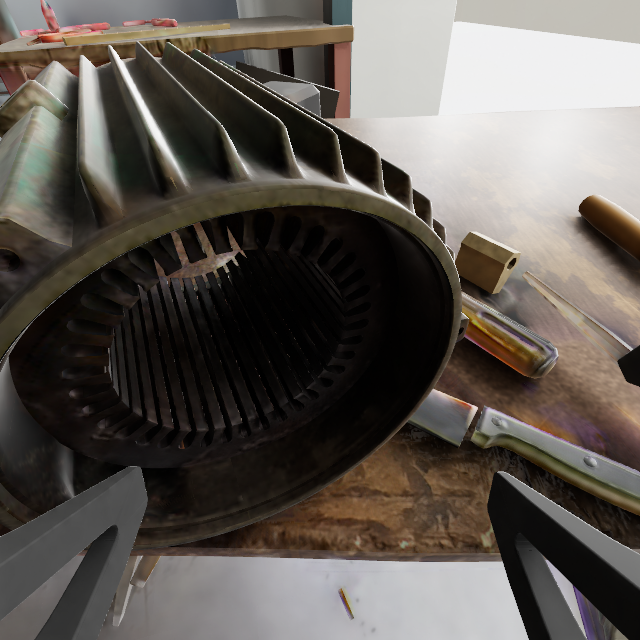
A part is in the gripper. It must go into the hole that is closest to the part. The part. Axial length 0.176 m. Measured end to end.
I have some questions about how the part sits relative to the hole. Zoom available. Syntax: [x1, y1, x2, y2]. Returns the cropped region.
[480, 220, 580, 320]
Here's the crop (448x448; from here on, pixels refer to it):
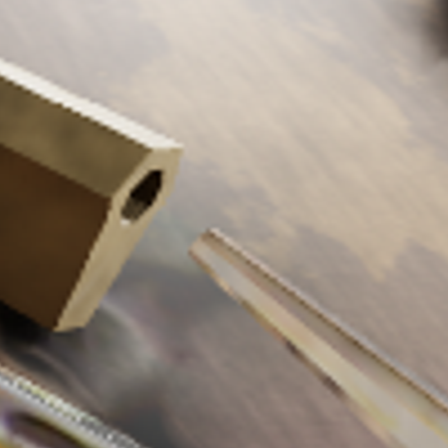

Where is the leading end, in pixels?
[203, 243]

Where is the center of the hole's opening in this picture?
[142, 197]

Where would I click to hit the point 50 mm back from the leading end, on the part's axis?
[438, 439]

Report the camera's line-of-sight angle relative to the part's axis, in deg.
63.1 degrees

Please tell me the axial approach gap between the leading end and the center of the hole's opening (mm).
17 mm

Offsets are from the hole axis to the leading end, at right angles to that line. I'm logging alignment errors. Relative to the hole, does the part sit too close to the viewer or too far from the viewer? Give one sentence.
It sits too close to the viewer.

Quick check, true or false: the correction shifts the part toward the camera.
False

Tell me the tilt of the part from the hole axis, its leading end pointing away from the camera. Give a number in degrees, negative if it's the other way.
+8.0

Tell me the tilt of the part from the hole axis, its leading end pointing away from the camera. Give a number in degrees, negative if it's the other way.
+8.0

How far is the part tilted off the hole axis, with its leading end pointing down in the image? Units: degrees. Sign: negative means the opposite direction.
-11.3

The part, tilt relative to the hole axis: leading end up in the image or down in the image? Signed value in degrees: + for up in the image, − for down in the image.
+11.3

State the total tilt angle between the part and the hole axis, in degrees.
13.8 degrees
